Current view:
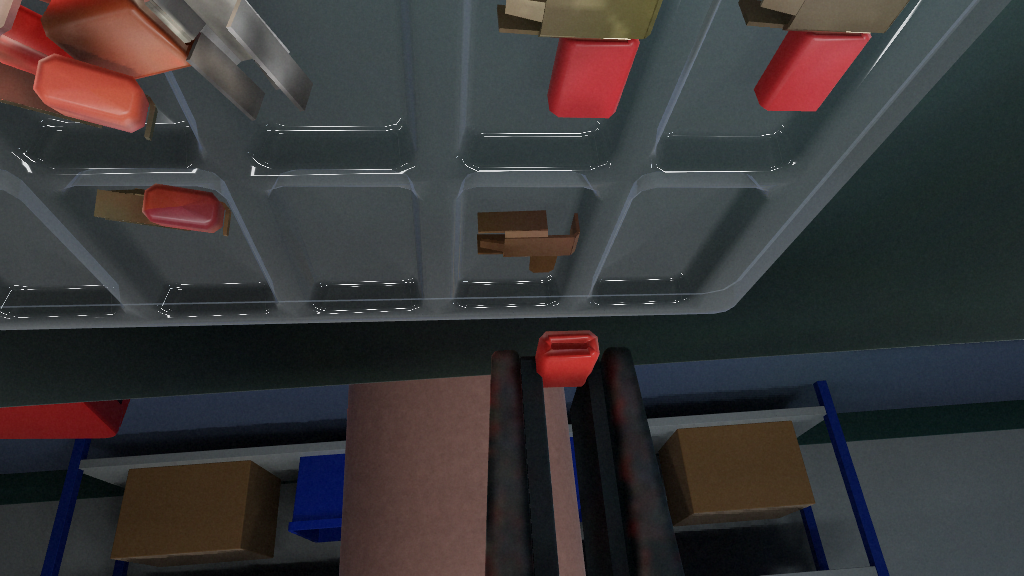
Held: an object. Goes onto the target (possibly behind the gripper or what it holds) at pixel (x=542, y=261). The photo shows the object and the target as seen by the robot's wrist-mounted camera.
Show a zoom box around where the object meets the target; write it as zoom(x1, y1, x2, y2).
zoom(410, 80, 730, 400)
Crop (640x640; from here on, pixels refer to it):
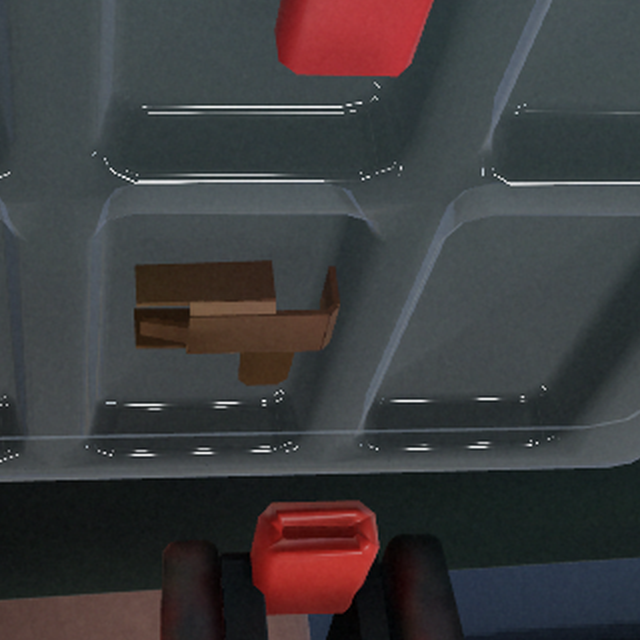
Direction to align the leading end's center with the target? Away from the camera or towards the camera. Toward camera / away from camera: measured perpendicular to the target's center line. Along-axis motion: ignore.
away
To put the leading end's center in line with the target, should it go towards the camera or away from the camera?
away
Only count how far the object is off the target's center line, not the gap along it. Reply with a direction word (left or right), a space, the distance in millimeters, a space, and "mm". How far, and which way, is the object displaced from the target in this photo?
right 1.6 mm
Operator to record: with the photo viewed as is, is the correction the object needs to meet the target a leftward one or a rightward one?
Leftward
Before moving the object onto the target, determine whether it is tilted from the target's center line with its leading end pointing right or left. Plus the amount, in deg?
1 degree right
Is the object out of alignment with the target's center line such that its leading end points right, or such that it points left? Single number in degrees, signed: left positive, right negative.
-1
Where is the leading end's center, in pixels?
[306, 532]
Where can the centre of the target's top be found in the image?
[265, 362]
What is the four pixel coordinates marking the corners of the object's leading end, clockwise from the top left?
[257, 501], [374, 498], [349, 559], [244, 562]
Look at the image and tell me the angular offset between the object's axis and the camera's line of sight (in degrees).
67
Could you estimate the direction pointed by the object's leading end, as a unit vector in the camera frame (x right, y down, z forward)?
[-0.05, -0.88, 0.47]
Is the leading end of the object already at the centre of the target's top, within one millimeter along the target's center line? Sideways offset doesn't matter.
no
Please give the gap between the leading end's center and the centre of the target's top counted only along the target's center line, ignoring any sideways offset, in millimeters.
18.2
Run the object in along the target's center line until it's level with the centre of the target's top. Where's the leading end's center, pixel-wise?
[280, 319]
